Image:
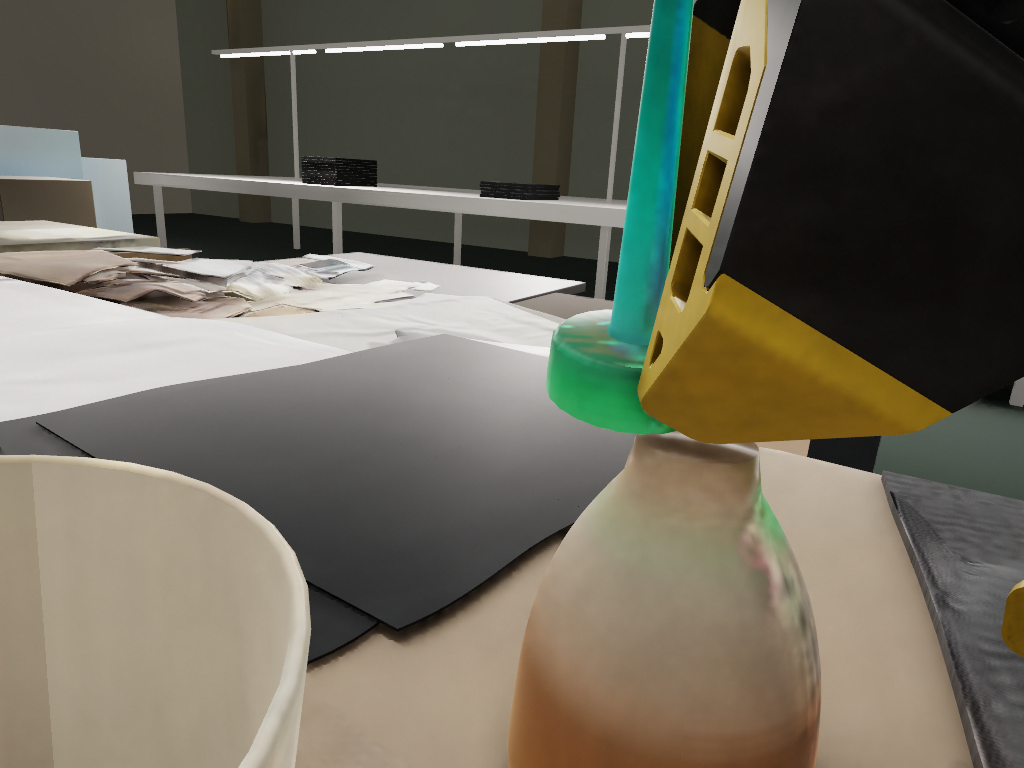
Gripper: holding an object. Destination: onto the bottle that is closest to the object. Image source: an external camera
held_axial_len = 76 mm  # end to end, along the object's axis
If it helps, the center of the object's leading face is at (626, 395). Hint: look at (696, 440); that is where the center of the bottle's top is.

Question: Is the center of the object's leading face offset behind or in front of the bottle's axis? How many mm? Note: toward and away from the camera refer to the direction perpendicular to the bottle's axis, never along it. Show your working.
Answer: Bottom at (626, 395), bottle at (696, 440)
Gap along the axis ≈ 9.4 mm
Pushed straight on, it lands at (622, 440)
Its miss has a component of 9.8 px toward the viewer
Scale that way ≈ 1.74 px/mm
Offset = 9.8 / 1.74 = 5.6 mm
Final answer: 5.6 mm in front

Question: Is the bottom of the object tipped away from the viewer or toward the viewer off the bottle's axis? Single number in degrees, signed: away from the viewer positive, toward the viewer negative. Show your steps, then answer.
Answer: If it were straight, the object would be seen about 73° from end-on
It's seen about 64° from end-on
Its tail end leans 73 - 64 = 9° toward the viewer, so its bottom points away from the viewer
Final answer: 9

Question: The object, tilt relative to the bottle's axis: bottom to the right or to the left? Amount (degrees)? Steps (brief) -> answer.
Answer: Bottom at (626, 395)
50 mm back along its center line: (667, 122)
If it were straight, that would be at (656, 121)
The difference has a component of 13.0 px to the right
At about 6.05 px/mm, that's 13.0 / 6.05 = 2.1 mm
Its tail end leans asin(2.1 / 50) = 2° that way, so its bottom points to the left
Final answer: 2° left

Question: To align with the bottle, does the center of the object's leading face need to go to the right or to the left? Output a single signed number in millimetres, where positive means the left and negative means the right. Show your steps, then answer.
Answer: Bottom at (626, 395), bottle at (696, 440)
Gap along the axis ≈ 9.4 mm
Pushed straight on, it lands at (622, 440)
Its miss has a component of 74.0 px to the left
Scale that way ≈ 5.11 px/mm
Offset = 74.0 / 5.11 = 14.5 mm
Final answer: -14.5

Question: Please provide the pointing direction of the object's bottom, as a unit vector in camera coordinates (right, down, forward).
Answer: [-0.06, 0.89, 0.45]
